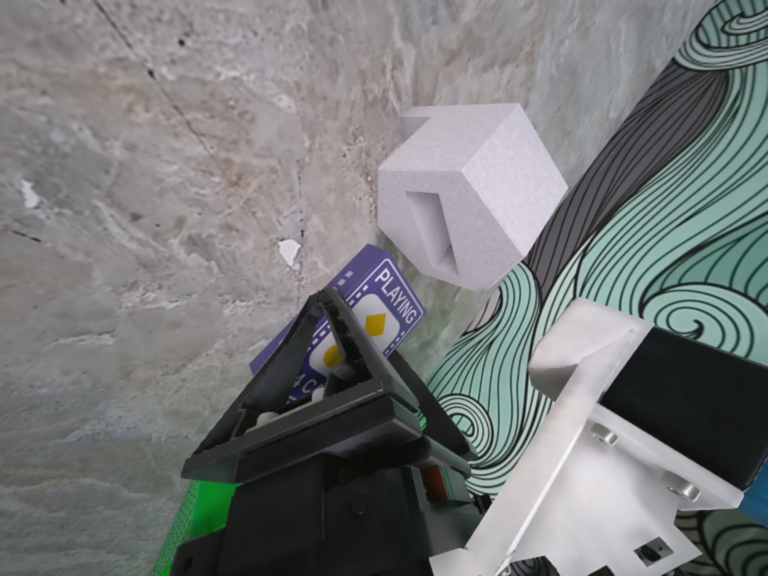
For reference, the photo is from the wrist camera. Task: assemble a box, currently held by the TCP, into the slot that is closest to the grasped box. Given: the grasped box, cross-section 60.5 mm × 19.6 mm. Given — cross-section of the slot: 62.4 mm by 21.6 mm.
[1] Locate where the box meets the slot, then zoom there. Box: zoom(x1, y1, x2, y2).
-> zoom(220, 110, 540, 430)
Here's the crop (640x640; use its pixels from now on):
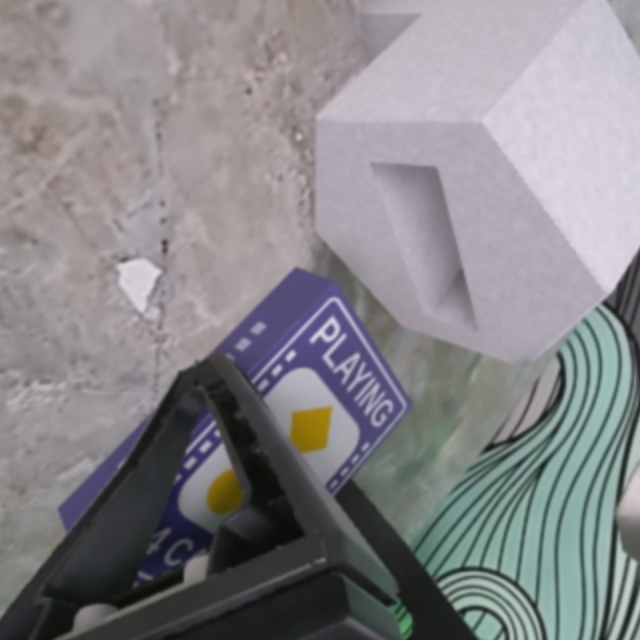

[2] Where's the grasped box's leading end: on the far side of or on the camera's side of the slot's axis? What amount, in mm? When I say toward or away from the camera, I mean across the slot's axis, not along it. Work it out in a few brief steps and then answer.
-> Leading end at (359, 340), slot at (429, 255)
Gap along the axis ≈ 27.5 mm
Pushed straight in, it lands at (408, 280)
Its miss has a component of 33.0 px away from the camera
Scale that way ≈ 1.74 px/mm
Offset = 33.0 / 1.74 = 19.0 mm
=> 19.0 mm to the far side

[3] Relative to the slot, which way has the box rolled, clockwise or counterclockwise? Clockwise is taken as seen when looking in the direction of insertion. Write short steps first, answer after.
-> Across its leading end, its midline runs from (315, 272) to (394, 393)
Matched to the slot, that would run from (321, 274) to (389, 390)
So it's rolled about 5° counterclockwise
=> counterclockwise

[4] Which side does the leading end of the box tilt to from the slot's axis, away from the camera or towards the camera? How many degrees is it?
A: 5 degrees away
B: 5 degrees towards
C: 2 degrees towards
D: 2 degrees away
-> B

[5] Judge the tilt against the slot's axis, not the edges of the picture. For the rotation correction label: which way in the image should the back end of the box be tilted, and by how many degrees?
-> Right, 3°

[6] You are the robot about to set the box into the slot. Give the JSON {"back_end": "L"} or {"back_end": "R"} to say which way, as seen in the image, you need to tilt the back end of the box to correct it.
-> {"back_end": "R"}
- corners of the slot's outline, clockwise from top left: (369, 161), (437, 166), (479, 333), (424, 316)
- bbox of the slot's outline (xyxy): [369, 161, 479, 333]
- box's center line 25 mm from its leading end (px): (307, 399)
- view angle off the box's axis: 74 degrees
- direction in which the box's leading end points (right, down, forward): [0.66, -0.72, 0.22]
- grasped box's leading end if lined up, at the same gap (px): (376, 321)
